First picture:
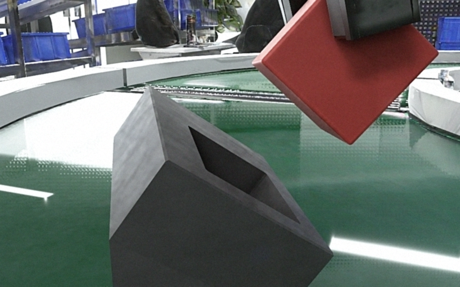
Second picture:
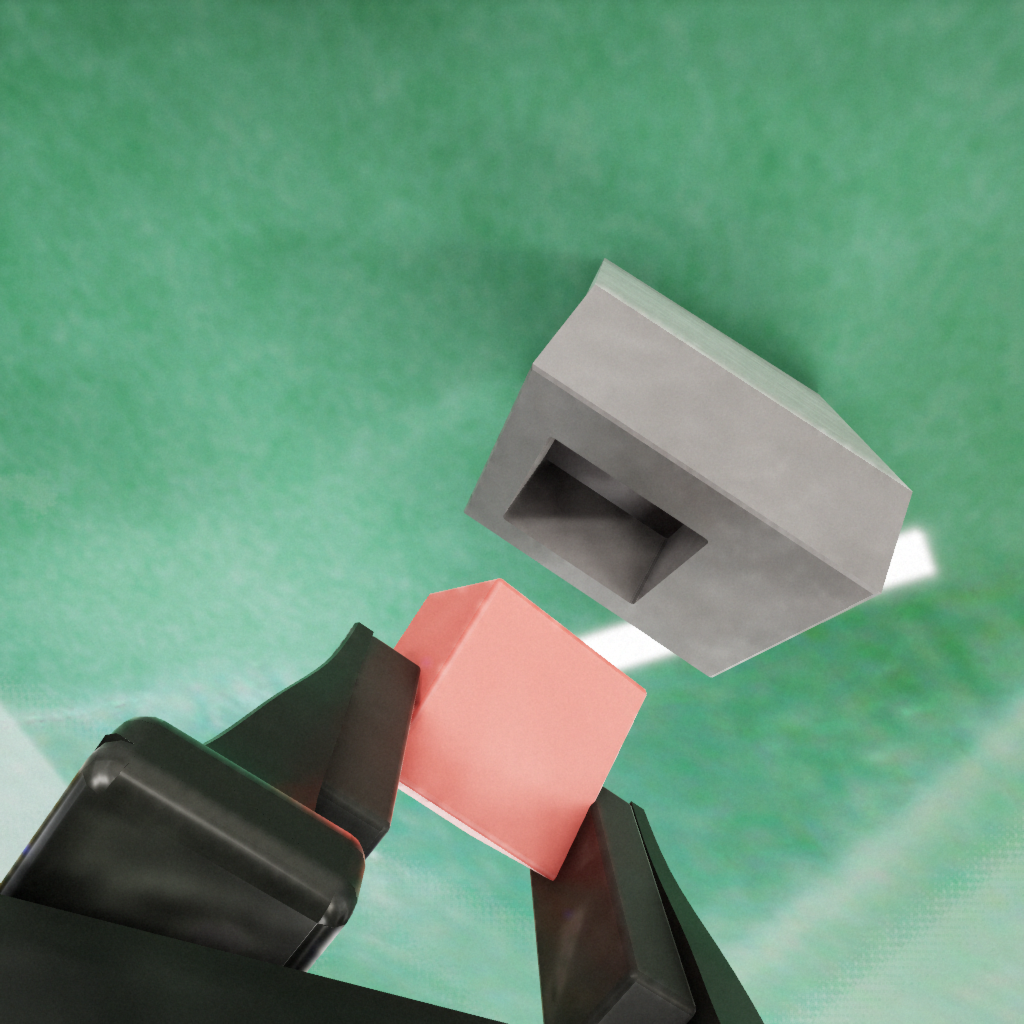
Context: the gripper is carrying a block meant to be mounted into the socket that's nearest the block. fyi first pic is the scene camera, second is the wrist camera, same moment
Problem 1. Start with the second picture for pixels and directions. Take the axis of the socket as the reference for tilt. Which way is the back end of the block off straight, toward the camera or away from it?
Away from the camera, by 8°.

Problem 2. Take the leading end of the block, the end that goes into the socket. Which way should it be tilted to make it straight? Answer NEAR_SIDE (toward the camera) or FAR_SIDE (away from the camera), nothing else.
FAR_SIDE

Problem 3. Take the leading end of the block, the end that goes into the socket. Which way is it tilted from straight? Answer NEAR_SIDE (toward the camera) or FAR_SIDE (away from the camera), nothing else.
NEAR_SIDE
